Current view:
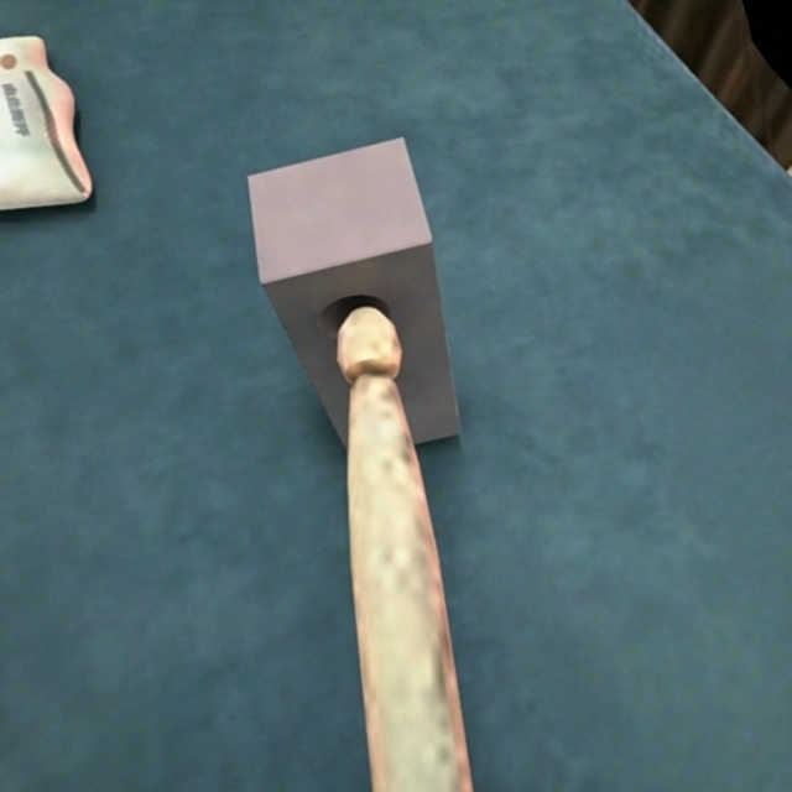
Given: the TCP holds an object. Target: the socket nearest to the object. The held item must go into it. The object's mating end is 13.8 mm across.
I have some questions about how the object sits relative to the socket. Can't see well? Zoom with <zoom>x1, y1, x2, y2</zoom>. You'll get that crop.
<zoom>230, 190, 550, 510</zoom>
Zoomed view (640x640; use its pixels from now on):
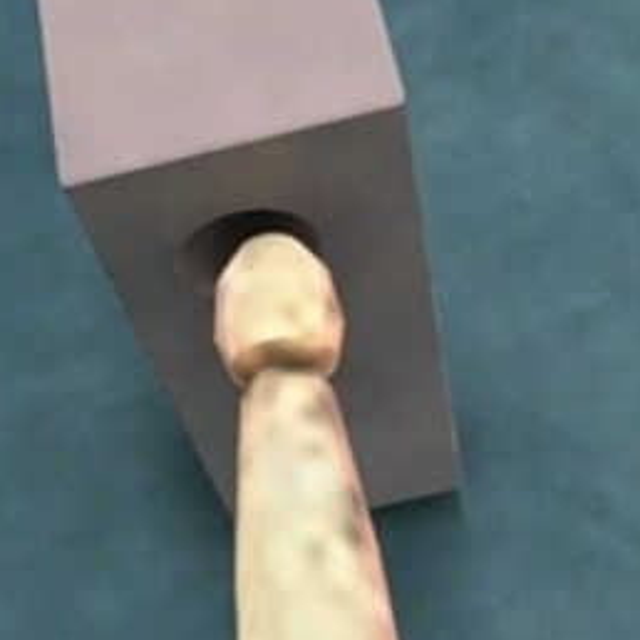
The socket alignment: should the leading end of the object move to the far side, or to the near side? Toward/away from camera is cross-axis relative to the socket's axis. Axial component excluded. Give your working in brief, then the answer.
Leading end at (268, 239), socket at (249, 256)
Gap along the axis ≈ 2.1 mm
Pushed straight in, it lands at (265, 225)
Its miss has a component of 27.8 px to the near side
Scale that way ≈ 5.37 px/mm
Offset = 27.8 / 5.37 = 5.2 mm
So: far side
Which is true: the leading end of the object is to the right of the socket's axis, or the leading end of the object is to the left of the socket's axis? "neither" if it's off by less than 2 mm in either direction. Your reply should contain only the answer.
right
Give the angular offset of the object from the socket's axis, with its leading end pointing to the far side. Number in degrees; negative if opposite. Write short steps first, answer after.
Leading end at (268, 239)
30 mm back along its center line: (298, 485)
If it were straight, that would be at (316, 476)
The difference has a component of 6.4 px to the far side
At about 4.53 px/mm, that's 6.4 / 4.53 = 1.4 mm
Its back end leans asin(1.4 / 30) = 3° that way, so its leading end points to the near side
So: -3
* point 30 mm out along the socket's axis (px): (293, 485)
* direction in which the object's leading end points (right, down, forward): [-0.12, -0.88, 0.45]
